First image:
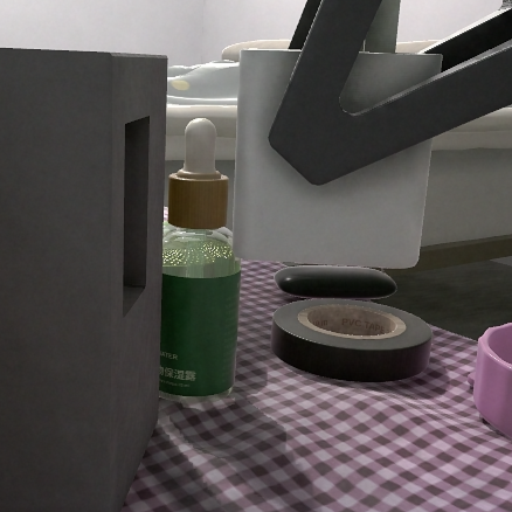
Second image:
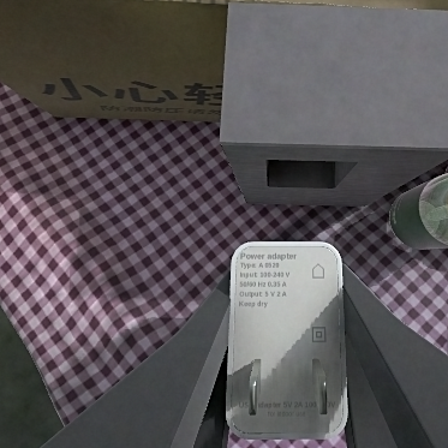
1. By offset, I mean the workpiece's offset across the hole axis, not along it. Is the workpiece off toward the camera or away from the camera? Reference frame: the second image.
toward the camera
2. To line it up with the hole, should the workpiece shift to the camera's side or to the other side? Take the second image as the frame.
the other side
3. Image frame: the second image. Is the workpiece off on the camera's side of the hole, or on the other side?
the camera's side
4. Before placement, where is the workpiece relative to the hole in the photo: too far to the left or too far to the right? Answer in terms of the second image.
It's too far to the left.
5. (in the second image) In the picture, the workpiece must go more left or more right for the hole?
More right
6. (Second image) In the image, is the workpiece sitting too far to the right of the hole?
No
